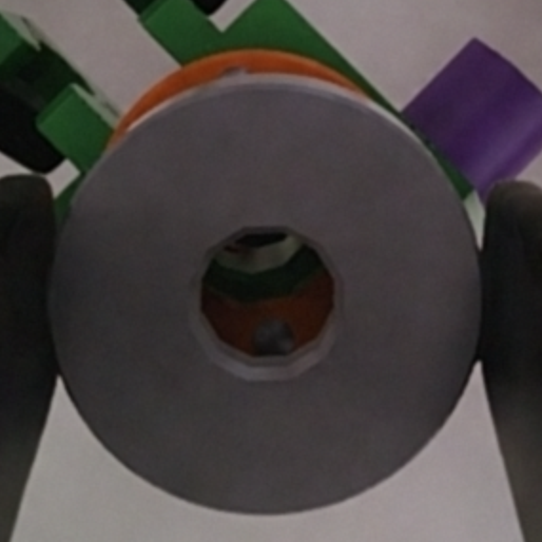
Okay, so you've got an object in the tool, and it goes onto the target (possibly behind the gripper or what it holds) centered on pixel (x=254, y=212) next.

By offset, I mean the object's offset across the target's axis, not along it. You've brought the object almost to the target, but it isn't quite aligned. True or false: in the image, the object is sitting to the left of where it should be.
False
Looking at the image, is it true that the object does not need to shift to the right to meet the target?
Yes
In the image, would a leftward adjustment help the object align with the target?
Yes
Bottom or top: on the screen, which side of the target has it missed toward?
bottom
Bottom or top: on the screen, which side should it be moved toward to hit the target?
top
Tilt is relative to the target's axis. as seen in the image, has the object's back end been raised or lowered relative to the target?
it's been lowered.
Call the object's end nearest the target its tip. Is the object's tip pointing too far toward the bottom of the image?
No
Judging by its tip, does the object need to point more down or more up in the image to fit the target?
down
